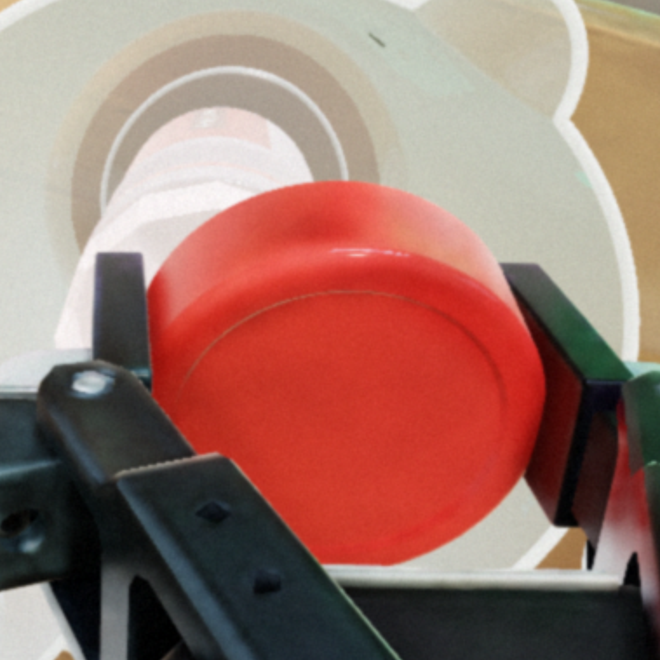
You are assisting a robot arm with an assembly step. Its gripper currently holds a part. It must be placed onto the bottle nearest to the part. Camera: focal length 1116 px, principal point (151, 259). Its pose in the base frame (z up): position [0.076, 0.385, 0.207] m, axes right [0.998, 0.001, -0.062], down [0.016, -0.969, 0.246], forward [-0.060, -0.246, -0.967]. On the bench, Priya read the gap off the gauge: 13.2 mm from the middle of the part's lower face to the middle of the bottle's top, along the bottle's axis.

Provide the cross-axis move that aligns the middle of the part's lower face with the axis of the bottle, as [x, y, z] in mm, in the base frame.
[-17.0, -5.3, 0.0]
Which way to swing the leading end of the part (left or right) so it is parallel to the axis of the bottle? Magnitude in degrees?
Right, 1°
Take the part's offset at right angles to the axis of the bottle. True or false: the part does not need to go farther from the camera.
False
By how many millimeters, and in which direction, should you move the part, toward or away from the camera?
3 mm away from the camera
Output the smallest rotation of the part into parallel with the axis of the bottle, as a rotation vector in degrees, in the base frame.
[-16, -3, 0]
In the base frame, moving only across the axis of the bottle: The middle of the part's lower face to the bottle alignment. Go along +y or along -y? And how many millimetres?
-y, 5 mm
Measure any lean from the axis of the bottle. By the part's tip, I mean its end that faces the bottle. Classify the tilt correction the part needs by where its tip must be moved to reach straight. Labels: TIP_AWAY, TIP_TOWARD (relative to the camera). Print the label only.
TIP_AWAY
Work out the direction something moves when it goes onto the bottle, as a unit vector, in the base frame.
[0.00, 0.00, -1.00]
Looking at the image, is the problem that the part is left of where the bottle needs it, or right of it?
It's right of it.
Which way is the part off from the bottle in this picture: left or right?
right
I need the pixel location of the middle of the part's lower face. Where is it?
(321, 346)
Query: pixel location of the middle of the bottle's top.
(205, 349)
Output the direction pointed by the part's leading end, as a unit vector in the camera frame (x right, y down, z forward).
[0.01, -0.50, 0.86]
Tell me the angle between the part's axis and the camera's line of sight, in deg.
35°
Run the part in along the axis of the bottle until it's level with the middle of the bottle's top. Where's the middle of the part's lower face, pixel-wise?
(314, 319)
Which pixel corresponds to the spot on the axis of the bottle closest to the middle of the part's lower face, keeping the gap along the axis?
(204, 378)
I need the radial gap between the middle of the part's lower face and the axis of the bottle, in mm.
18 mm
